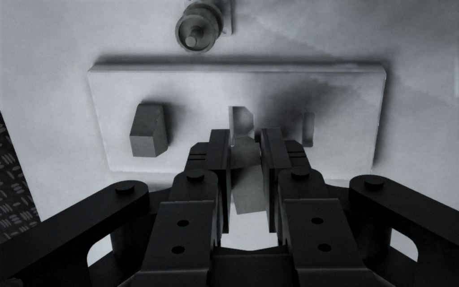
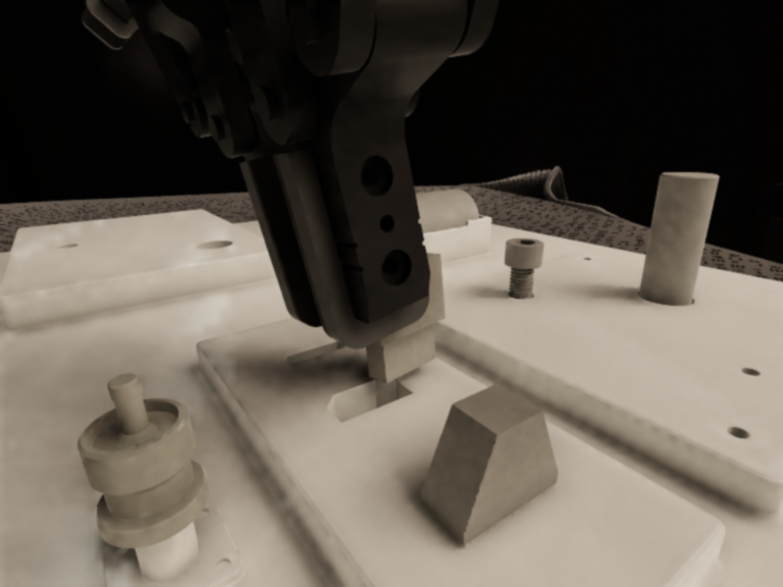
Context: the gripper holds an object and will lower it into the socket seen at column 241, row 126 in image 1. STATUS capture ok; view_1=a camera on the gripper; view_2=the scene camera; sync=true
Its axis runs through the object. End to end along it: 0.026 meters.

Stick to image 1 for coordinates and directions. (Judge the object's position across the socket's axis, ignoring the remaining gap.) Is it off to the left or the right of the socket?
right
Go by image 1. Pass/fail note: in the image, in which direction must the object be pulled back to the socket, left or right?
Left
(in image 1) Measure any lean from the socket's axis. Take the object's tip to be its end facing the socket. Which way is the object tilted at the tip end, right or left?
Left
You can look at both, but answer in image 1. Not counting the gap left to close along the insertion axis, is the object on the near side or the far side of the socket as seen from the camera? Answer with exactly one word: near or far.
far
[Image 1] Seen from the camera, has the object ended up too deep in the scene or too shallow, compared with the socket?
Too deep
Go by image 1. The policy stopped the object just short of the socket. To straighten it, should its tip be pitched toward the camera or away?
Its tip should be pitched toward the camera.
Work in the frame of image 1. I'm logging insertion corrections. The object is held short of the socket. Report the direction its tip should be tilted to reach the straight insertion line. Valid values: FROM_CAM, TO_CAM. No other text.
TO_CAM
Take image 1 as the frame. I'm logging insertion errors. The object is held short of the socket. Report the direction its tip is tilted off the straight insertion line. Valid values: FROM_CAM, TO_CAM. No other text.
FROM_CAM
